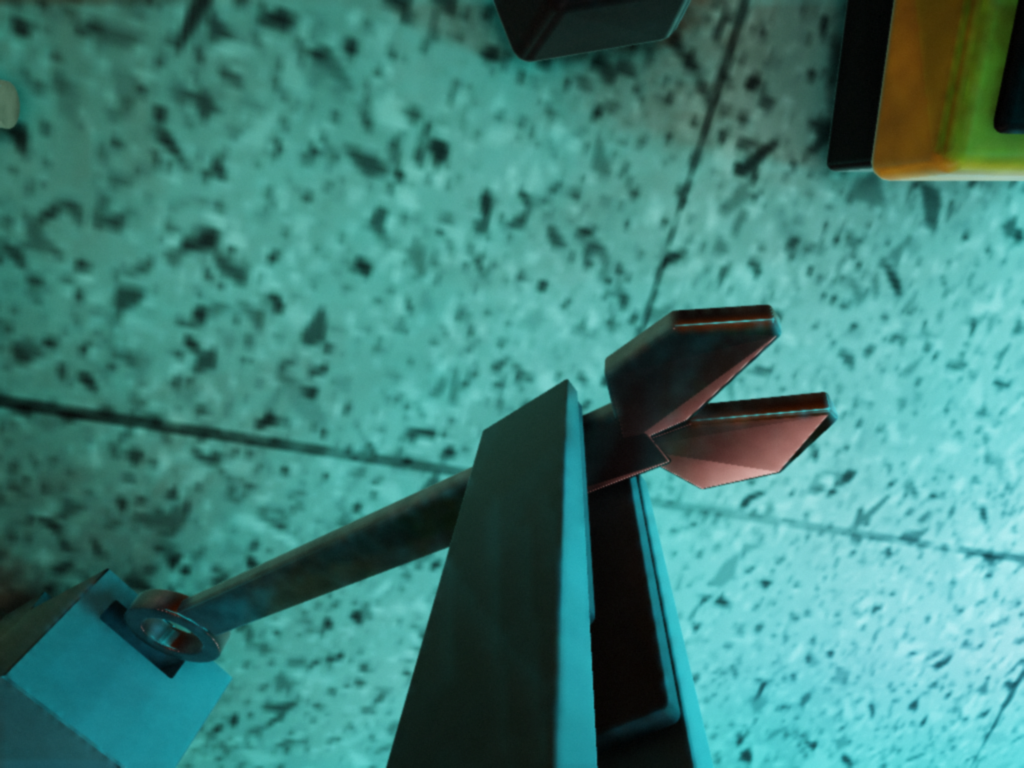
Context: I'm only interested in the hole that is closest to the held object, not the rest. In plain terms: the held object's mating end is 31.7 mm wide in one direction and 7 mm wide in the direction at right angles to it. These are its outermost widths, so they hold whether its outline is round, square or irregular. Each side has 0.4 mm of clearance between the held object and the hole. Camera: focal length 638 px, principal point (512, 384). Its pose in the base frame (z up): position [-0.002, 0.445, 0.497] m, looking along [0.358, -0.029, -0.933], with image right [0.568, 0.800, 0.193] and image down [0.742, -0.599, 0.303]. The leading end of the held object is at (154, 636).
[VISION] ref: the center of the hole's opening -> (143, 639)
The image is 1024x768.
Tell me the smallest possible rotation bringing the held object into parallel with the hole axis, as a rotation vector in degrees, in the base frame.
[-5, 1, -2]
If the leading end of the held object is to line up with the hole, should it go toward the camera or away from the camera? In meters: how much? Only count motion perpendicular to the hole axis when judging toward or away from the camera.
away, 0.0002 m
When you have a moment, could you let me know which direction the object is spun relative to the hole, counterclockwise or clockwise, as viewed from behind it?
Counterclockwise
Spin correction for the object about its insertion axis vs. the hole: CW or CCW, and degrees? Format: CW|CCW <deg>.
CW 7
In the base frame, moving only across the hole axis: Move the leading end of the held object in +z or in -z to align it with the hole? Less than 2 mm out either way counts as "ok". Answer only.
ok
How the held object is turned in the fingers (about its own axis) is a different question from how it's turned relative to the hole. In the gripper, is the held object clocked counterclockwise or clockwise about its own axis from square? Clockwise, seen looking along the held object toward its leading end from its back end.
counterclockwise
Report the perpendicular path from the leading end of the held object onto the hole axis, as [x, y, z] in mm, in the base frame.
[-0.3, 0.2, -0.4]
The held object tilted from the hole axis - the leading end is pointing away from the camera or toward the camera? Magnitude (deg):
away, 5°
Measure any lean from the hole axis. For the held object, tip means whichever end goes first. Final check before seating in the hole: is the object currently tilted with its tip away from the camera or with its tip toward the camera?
It is tilted with its tip 5° away from the camera.
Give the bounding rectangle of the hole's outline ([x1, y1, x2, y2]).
[98, 599, 186, 679]
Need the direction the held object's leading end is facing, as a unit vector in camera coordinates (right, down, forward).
[-0.76, 0.40, 0.51]
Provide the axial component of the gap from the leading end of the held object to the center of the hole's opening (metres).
0.0066 m
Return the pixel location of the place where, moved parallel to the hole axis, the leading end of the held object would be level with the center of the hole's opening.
(143, 641)
